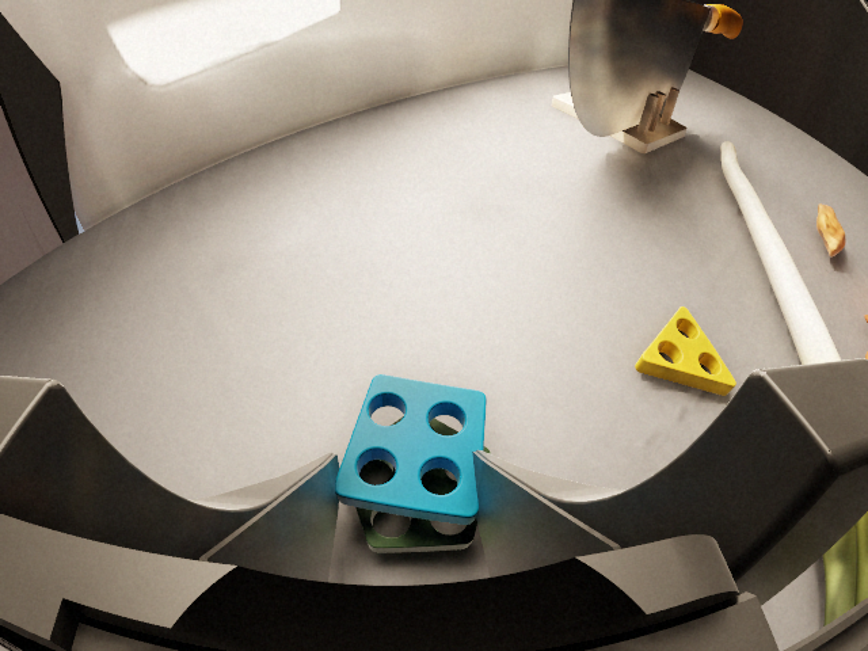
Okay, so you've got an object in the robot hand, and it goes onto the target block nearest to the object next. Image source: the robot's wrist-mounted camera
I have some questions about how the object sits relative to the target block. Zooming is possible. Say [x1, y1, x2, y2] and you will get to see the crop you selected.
[240, 330, 520, 610]
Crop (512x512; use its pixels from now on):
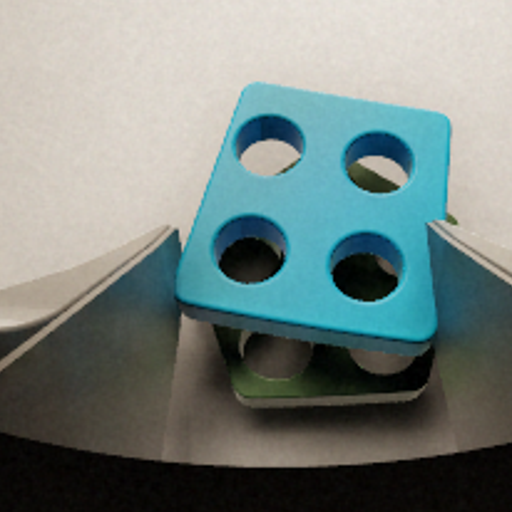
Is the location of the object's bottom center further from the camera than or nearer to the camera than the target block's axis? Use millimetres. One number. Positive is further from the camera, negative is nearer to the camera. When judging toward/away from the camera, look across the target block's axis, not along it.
7.8
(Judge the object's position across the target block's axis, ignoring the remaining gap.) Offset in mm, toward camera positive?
-7.8 mm
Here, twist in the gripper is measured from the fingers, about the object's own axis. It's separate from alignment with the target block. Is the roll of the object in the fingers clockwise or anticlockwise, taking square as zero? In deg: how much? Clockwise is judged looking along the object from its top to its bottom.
11.7 degrees clockwise
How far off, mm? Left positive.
1.5 mm
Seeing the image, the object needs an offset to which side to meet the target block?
The right
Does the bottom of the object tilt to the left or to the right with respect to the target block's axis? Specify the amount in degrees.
0.7 degrees right
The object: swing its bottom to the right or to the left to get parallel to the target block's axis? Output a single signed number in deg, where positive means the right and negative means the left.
-0.7
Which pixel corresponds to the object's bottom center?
(322, 222)
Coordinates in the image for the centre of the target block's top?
(326, 274)
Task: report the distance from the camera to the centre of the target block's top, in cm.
14.8 cm
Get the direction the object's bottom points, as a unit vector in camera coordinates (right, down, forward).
[-0.05, 0.66, 0.75]
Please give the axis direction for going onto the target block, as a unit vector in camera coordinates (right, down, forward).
[-0.06, 0.65, 0.76]
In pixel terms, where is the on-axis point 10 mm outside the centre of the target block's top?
(328, 254)
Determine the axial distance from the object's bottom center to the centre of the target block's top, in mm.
5.6
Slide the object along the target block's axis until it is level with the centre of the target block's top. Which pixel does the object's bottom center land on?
(321, 234)
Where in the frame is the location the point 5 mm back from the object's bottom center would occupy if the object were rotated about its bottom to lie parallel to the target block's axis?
(323, 210)
